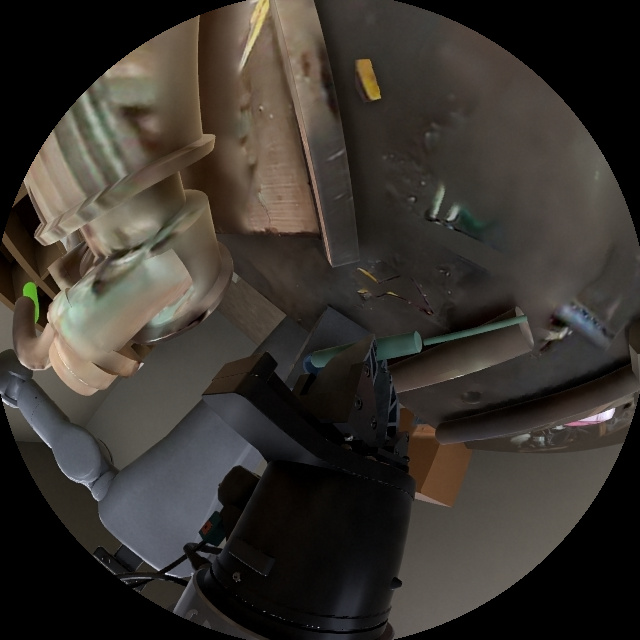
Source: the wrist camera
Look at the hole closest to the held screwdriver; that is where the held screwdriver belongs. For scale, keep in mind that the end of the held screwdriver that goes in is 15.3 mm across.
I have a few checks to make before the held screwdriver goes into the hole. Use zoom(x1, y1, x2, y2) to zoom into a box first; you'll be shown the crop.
zoom(260, 310, 360, 410)
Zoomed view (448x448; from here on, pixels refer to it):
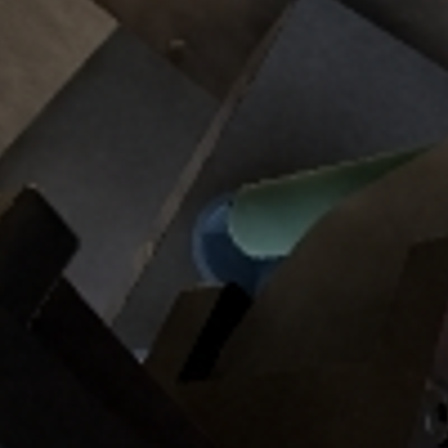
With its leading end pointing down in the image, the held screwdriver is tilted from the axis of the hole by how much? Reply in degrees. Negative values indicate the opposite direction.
-4
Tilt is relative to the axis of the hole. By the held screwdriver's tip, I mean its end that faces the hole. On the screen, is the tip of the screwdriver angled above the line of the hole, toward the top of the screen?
Yes
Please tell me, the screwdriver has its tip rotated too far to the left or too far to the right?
Too far to the left.
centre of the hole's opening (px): x=250, y=247
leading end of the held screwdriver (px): x=242, y=223
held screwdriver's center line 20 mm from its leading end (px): x=323, y=210
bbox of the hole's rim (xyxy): [202, 199, 297, 295]
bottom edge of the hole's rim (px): x=250, y=296
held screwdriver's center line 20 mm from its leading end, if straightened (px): x=277, y=192
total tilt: 30 degrees
